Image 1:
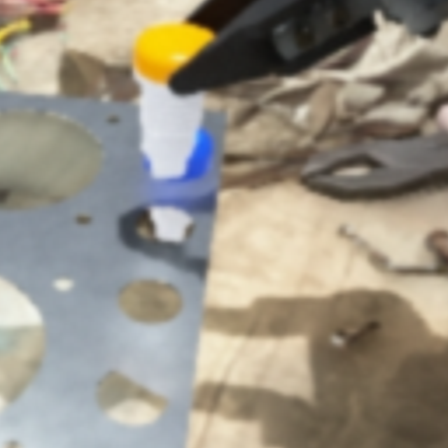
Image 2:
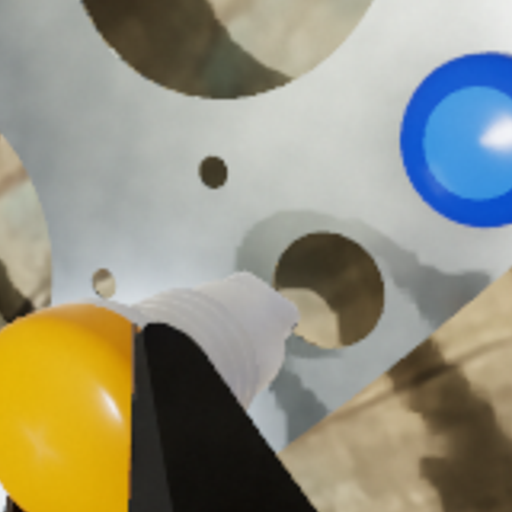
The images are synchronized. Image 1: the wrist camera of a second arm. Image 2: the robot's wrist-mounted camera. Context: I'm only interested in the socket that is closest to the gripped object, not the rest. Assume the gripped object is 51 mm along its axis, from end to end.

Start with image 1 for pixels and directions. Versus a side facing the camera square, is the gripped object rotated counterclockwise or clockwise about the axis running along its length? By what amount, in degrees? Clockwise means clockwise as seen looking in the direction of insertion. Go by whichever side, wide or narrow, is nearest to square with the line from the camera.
Unclear from this view: probably between 1° clockwise and 32° counterclockwise. A closer look or another angle would help.
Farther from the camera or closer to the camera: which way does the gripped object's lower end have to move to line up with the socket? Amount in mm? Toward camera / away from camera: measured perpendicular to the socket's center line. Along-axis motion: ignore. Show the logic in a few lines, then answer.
Image 1: leading end at (165, 167), socket at (164, 224)
Image 2: leading end at (256, 321), socket at (327, 291)
Let g be the gap along the axis, d the offset away from image 1's camera, and s the offset to the right in image 1
s ≈ -1.5 mm
In image 1 it looks 19.8 mm out along the axis: 0.77 g + 0.64 d = 19.8
In image 2 it looks 11.5 mm out along the axis: 0.46 g - 0.87 d - 0.2 s = 11.5
Solving: g = 25.3 mm, d = 0.5 mm
So: 0.5 mm closer
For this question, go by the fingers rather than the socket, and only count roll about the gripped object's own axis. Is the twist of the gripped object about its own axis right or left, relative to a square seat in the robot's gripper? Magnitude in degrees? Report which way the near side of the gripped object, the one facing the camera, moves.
11° right
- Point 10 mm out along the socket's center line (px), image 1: (166, 203)
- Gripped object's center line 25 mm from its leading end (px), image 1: (171, 106)
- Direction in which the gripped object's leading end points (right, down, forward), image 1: [0.02, 0.74, 0.67]
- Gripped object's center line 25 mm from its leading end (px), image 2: (168, 373)
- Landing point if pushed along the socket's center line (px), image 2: (322, 283)
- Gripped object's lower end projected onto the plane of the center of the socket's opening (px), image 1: (161, 223)
